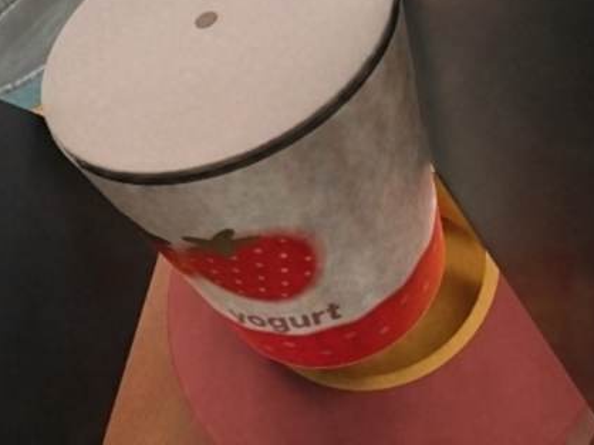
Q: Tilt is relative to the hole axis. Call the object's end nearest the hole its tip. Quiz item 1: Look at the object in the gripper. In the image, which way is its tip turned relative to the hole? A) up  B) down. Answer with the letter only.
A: B
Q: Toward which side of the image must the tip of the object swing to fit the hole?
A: Right
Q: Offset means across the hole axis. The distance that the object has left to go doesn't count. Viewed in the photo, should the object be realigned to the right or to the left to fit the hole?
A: Right
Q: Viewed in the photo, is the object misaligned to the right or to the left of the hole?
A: Left
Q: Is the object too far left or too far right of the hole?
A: left
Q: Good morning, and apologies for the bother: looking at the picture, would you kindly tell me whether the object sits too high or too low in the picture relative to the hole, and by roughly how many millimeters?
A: Too low, by 2.2 mm
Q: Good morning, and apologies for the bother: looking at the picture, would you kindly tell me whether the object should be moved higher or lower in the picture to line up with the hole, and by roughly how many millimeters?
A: Higher, by 2.2 mm
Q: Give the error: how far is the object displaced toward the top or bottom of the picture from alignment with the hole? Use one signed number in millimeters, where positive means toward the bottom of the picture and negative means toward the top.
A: +2.2 mm
